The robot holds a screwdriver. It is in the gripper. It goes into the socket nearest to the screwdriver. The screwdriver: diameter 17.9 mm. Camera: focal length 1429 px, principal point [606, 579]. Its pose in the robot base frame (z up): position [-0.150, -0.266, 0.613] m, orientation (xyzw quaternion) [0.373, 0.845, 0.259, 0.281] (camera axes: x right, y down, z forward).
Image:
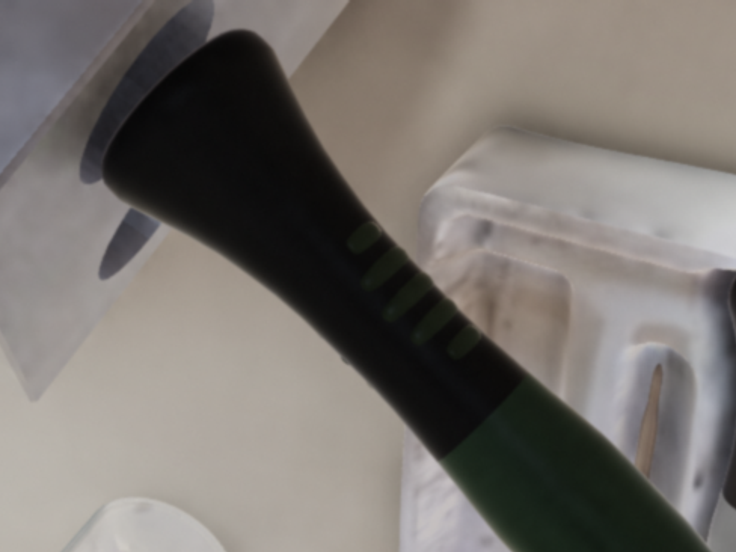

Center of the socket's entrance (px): [148, 92]
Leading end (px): [165, 93]
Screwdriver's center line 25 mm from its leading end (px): [382, 314]
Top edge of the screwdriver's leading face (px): [238, 18]
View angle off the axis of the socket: 77 deg
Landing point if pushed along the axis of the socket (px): [140, 74]
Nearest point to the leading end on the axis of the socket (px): [171, 109]
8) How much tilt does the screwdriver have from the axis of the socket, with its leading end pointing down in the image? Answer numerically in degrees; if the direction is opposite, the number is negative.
-9
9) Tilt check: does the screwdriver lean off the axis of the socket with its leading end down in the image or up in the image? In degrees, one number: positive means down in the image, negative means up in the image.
-9
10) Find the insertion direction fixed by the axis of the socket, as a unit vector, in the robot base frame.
[0.03, -1.00, 0.00]
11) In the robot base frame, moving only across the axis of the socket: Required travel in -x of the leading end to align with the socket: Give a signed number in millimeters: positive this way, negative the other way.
-4.1
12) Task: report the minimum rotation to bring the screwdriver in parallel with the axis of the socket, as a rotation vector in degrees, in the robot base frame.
[-6, 0, 7]
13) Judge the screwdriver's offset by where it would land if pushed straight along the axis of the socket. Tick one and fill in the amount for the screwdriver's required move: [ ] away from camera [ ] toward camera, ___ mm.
Away from camera, 5.6 mm
